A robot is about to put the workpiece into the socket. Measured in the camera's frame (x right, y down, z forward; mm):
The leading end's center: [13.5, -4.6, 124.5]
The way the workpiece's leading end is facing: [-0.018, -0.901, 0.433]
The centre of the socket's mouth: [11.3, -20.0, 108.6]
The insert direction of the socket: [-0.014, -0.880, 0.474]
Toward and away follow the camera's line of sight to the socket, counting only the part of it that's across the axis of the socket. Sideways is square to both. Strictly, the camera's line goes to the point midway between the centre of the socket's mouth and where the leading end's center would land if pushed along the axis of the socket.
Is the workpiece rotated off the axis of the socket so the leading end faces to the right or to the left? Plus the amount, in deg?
0°

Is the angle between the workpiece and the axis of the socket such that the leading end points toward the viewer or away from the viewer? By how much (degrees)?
toward, 3°

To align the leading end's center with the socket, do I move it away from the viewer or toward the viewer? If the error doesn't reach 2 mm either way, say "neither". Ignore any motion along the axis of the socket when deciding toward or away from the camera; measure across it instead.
toward
